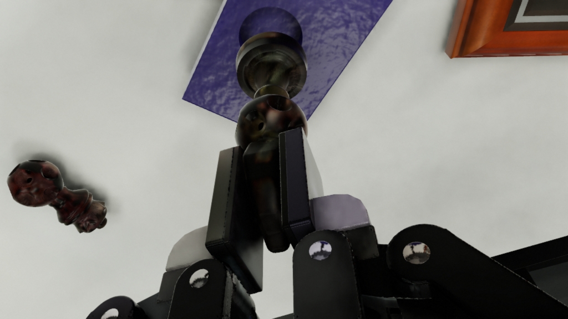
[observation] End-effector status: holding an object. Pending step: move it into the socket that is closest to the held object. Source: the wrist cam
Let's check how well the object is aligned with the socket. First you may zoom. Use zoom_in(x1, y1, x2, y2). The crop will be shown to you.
zoom_in(140, 0, 450, 310)
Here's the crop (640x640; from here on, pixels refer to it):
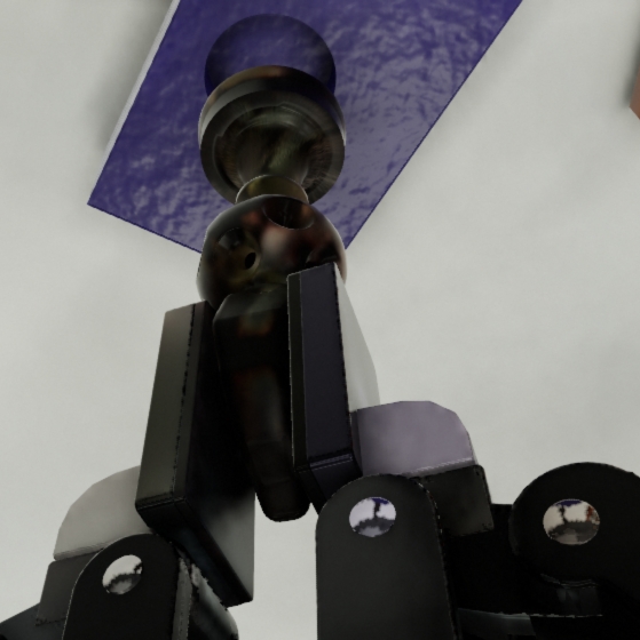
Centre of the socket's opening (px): (270, 80)
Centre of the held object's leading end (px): (272, 131)
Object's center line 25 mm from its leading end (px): (272, 202)
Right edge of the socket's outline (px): (336, 79)
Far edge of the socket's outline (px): (271, 141)
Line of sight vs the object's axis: 31°
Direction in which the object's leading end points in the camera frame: [-0.03, -0.70, 0.71]
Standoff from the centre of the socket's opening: 31.2 mm
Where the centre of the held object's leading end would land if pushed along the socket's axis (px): (270, 72)
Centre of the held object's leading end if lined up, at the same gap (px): (271, 139)
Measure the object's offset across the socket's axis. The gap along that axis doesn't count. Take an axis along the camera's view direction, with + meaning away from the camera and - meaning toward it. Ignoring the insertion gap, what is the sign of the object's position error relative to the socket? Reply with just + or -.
-
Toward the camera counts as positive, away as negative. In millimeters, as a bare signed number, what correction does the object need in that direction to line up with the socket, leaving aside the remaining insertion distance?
-2.0
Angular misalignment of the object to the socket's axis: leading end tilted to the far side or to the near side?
Near side
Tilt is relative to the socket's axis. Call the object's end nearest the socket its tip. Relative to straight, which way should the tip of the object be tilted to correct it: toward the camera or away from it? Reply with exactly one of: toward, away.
away
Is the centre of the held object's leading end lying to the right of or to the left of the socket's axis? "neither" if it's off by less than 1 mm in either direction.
neither
